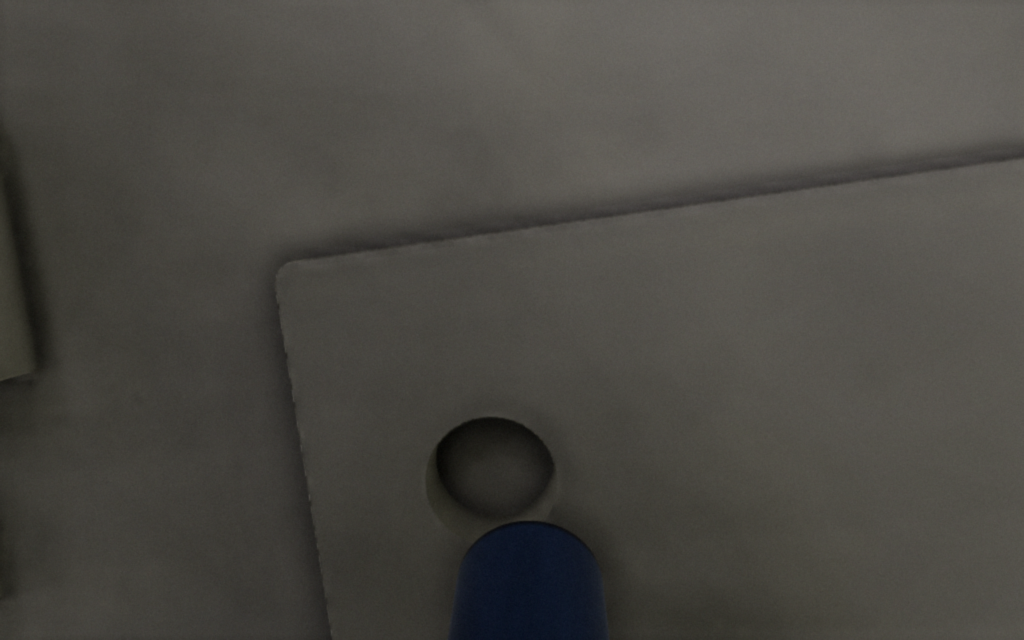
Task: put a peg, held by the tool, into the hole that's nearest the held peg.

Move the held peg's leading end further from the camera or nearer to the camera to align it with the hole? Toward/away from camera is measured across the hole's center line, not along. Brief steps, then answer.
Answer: Leading end at (529, 584), hole at (491, 481)
Gap along the axis ≈ 19.4 mm
Pushed straight in, it lands at (529, 530)
Its miss has a component of 45.9 px further from the camera
Scale that way ≈ 7.59 px/mm
Offset = 45.9 / 7.59 = 6.0 mm
Answer: Nearer
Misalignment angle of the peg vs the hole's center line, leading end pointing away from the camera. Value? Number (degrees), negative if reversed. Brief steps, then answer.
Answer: If it were straight, the peg would be seen about 20° from end-on
It's seen about 31° from end-on
Its back end leans 31 - 20 = 11° further from the camera, so its leading end points nearer to the camera
Answer: -11
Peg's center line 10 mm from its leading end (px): (528, 638)
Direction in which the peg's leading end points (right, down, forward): [0.03, -0.28, 0.96]
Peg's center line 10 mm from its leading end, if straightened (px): (529, 620)
